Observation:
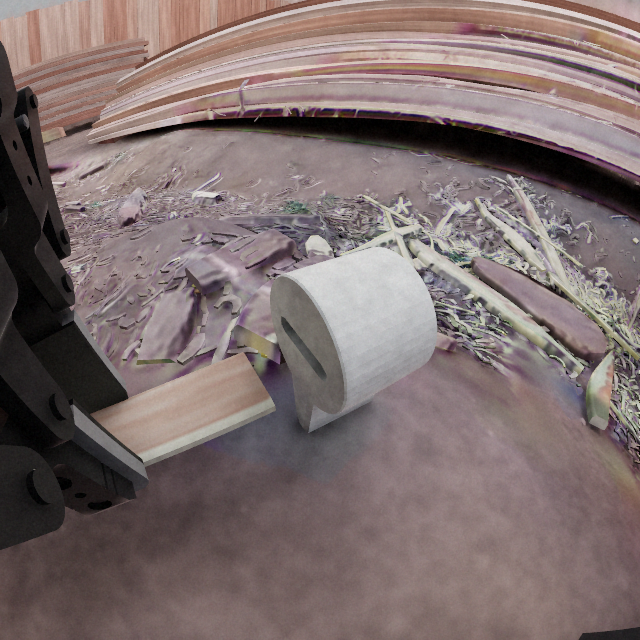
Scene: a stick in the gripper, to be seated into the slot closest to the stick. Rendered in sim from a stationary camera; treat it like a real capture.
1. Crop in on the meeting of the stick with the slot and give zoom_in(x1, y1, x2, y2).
zoom_in(40, 210, 390, 560)
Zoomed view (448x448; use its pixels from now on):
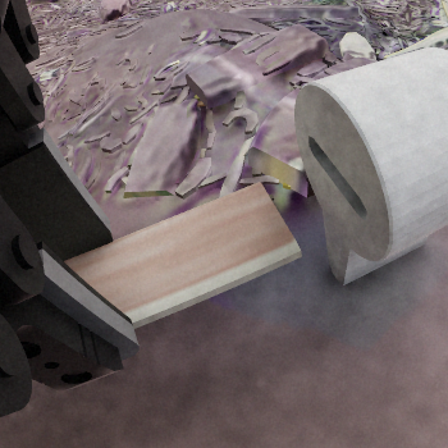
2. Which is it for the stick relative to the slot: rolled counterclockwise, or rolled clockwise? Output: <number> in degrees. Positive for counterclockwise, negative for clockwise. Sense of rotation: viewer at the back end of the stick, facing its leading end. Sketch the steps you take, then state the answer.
Across its leading end, its midline runs from (260, 185) to (301, 253)
Matched to the slot, that would run from (260, 184) to (301, 254)
So it's rolled about 1° counterclockwise
Answer: 1
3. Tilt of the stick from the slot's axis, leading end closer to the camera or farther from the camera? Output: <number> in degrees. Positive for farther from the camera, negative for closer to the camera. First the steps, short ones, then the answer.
If it were straight, the stick would be seen about 80° from end-on
It's seen about 80° from end-on
Its back end leans 80 - 80 = 0°
Answer: 0
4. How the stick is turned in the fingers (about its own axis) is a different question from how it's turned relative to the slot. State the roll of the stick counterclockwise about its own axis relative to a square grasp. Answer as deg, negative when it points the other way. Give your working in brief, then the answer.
Across its leading end, its midline runs from (260, 185) to (301, 253)
Square in the fingers, that would run from (260, 184) to (301, 254)
So it's rolled about 1° counterclockwise
Answer: 1
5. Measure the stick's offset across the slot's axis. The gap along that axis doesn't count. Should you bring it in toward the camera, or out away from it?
In toward the camera
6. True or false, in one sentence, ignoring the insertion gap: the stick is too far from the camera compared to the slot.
True, it is too far from the camera.
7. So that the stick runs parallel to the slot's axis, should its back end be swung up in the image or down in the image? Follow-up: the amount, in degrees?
0°
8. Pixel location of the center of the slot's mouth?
(335, 175)
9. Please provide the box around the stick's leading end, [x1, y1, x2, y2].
[260, 182, 301, 255]
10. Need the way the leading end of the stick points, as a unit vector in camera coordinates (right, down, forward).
[0.85, -0.34, 0.40]
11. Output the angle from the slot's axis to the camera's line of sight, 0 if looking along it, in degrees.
70
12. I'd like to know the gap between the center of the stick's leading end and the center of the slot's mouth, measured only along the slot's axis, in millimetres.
12.1
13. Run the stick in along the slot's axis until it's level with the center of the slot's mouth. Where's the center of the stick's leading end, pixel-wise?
(321, 199)
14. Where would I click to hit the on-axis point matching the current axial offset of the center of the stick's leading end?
(286, 196)
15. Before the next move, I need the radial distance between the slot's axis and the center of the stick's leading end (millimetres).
17.7
